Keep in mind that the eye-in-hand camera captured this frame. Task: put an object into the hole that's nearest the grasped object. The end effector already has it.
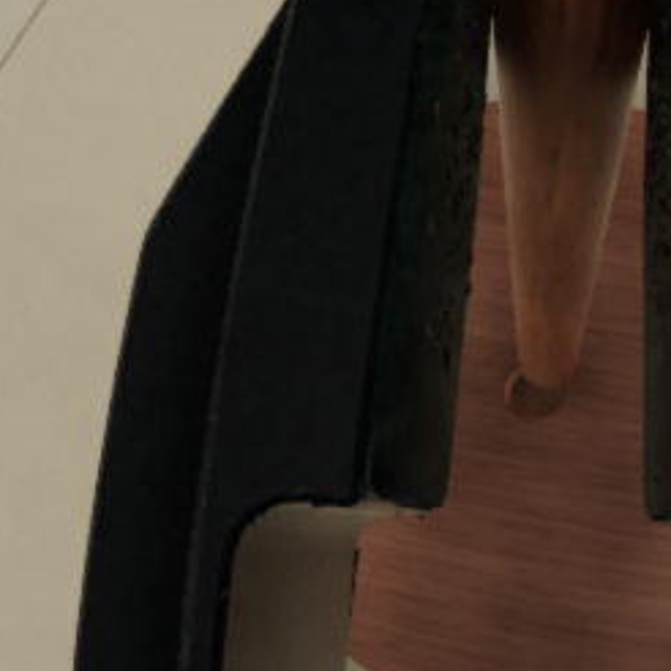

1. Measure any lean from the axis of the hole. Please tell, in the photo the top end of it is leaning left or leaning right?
right
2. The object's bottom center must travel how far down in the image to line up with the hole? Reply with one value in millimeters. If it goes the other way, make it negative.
5.8
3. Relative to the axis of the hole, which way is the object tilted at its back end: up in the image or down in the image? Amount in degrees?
0 deg
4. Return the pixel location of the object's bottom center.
[547, 361]
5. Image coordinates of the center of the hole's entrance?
[533, 389]
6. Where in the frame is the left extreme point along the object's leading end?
[519, 361]
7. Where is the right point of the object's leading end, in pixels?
[575, 361]
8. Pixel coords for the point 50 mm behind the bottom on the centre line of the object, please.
[551, 305]
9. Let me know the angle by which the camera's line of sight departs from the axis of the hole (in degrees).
11 deg
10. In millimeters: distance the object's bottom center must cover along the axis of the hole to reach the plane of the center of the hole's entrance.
Can't tell exactly when looking along the axis: roughly 0 to 7 mm. A look from the side would help.
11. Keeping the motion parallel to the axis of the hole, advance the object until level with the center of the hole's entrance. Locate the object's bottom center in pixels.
[548, 363]
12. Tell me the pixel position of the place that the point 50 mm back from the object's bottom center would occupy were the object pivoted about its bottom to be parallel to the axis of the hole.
[523, 303]
